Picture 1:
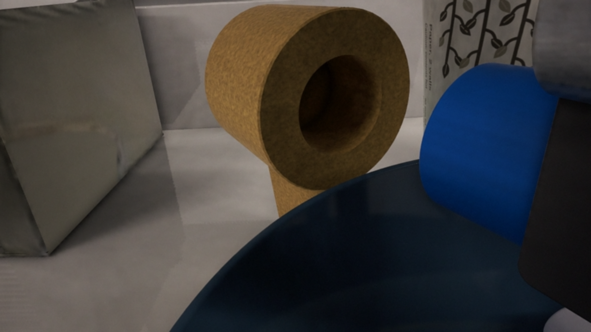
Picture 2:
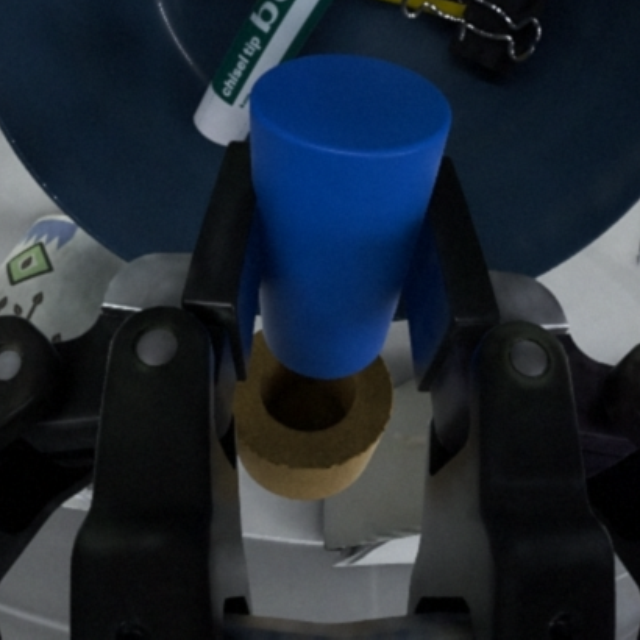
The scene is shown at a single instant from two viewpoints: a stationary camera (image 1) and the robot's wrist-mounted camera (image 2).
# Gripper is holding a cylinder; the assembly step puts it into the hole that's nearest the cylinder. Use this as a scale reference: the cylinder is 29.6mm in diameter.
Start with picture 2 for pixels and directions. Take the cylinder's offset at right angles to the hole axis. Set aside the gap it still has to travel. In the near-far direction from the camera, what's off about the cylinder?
It's too near the camera.
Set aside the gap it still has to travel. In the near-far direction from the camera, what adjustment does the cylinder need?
Move it farther from the camera.
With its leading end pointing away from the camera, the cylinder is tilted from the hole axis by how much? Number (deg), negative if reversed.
+2
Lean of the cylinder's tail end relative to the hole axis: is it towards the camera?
yes
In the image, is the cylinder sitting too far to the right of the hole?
Yes
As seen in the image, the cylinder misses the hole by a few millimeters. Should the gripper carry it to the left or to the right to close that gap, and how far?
To the left, 3 mm
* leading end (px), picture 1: (470, 137)
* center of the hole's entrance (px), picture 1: (342, 107)
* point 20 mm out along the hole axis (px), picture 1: (387, 125)
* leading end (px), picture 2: (324, 324)
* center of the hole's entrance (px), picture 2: (307, 387)
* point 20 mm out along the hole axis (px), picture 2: (310, 358)
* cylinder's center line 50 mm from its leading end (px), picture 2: (344, 151)
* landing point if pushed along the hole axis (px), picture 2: (315, 403)
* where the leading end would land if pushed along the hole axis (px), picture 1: (335, 91)
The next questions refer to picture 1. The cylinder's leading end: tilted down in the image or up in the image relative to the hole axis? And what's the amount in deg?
down, 2°
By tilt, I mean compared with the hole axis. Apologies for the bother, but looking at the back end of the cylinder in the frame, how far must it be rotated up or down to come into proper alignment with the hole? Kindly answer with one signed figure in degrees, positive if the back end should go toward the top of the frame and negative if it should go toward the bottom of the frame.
-2°
